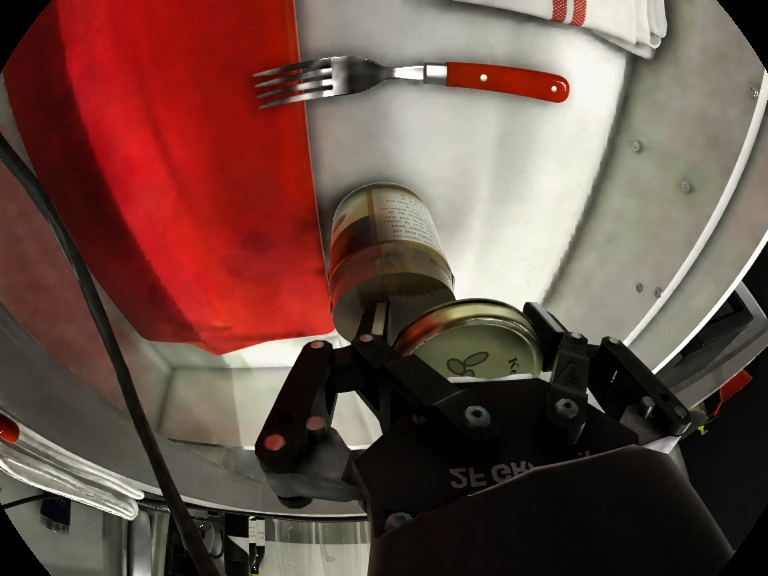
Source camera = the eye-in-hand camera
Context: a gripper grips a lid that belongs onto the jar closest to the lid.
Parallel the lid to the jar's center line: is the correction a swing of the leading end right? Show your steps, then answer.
Leading end at (464, 364)
10 mm back along its center line: (468, 379)
If it were straight, that would be at (469, 382)
The difference has a component of 1.3 px left
At about 2.15 px/mm, that's 1.3 / 2.15 = 0.6 mm
Its rear end leans asin(0.6 / 10) = 3° that way, so its leading end points right
Answer: no
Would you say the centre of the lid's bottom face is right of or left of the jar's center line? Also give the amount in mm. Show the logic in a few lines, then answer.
Leading end at (464, 364), jar at (395, 317)
Gap along the axis ≈ 33.6 mm
Pushed straight on, it lands at (449, 310)
Its miss has a component of 54.4 px right
Scale that way ≈ 1.85 px/mm
Offset = 54.4 / 1.85 = 29.4 mm
Answer: right, 29.4 mm
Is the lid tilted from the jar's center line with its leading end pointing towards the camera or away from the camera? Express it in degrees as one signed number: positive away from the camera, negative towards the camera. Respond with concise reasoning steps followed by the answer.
If it were straight, the lid would be seen about 64° from end-on
It's seen about 45° from end-on
Its rear end leans 64 - 45 = 19° towards the camera, so its leading end points away from the camera
Answer: 19
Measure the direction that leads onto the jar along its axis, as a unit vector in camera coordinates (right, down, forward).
[-0.09, -0.72, 0.68]
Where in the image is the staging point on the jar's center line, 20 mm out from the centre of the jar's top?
(400, 349)
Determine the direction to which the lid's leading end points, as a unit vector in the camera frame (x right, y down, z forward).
[0.04, -0.49, 0.87]
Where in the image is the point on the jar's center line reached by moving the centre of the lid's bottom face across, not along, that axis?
(403, 373)
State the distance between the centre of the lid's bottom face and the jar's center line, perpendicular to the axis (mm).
29.7 mm
